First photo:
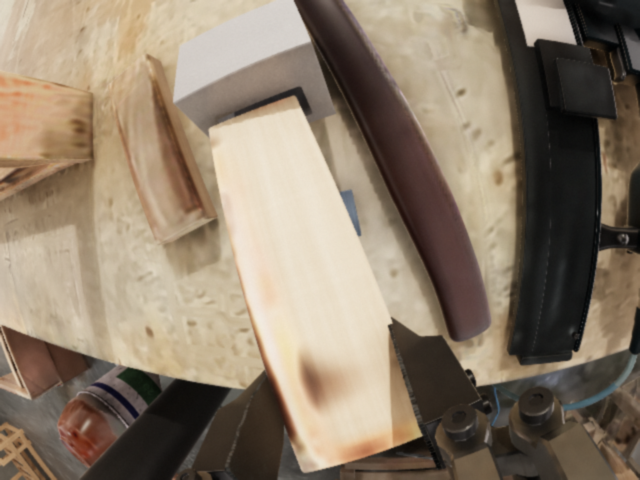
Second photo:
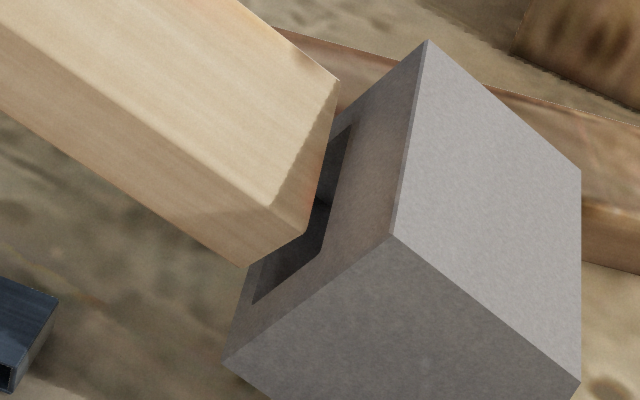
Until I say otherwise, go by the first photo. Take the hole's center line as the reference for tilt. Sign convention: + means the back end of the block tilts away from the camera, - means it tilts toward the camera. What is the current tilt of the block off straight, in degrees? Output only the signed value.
-4

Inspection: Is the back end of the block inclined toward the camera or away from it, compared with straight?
The back end is inclined 4° toward the camera.

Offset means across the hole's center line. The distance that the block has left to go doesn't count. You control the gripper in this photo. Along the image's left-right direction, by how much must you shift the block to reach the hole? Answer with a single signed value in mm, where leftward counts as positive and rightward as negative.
-6 mm

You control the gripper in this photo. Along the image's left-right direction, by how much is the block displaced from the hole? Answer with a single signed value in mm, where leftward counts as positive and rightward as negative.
+6 mm

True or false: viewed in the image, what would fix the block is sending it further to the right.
True

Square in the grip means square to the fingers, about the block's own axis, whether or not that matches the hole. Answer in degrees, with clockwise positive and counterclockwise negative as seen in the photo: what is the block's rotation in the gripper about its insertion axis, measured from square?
+9°

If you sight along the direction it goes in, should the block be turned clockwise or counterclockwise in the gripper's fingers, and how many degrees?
Counterclockwise, 9 degrees

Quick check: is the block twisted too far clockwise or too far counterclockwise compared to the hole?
clockwise

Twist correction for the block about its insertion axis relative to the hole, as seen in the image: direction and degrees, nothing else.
counterclockwise 8°

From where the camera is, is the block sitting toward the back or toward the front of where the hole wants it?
front

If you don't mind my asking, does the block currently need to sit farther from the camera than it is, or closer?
farther

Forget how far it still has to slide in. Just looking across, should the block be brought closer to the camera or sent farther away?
farther away

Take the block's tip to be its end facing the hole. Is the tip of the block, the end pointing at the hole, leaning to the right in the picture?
No

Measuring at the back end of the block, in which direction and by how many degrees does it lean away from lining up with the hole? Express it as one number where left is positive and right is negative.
-5°

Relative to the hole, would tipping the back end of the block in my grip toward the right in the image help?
No
